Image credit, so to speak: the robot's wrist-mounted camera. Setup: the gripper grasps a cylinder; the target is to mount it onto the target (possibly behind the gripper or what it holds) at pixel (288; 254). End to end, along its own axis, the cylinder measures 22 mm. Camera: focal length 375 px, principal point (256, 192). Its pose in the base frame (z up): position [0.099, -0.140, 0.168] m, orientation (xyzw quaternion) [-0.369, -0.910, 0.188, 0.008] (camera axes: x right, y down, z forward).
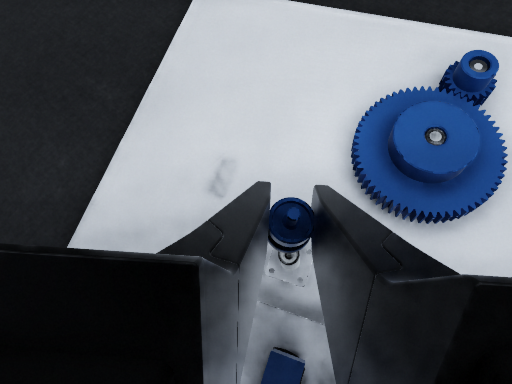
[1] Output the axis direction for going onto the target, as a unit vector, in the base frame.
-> [0.00, 0.00, -1.00]

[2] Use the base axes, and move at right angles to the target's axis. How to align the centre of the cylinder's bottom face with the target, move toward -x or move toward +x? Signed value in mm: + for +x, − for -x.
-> +1.8

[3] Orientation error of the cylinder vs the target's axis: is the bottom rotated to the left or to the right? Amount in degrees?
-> left, 6°

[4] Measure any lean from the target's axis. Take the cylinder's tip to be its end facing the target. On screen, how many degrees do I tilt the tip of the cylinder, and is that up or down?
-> 3°, down

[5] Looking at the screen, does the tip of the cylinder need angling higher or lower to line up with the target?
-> Lower

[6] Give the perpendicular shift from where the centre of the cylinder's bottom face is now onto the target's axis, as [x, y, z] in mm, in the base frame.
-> [1.8, 0.5, 0.0]

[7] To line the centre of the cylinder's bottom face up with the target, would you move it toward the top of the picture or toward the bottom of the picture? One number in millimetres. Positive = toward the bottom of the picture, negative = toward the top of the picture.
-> +1.6

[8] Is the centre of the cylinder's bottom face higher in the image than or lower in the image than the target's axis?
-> higher

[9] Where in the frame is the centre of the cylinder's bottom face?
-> (287, 230)

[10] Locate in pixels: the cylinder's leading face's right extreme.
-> (310, 230)

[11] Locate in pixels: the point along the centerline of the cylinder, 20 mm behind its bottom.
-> (293, 215)

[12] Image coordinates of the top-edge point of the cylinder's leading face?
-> (287, 208)

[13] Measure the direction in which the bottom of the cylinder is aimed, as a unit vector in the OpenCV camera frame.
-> [0.01, 0.29, 0.96]

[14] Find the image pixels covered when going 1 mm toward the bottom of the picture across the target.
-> 2.6

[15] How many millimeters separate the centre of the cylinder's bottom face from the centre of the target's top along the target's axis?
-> Can't tell exactly when looking along the axis: roughly 23 to 39 mm. A side view would settle it.

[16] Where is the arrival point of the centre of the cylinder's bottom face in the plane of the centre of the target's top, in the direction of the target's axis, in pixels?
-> (291, 249)
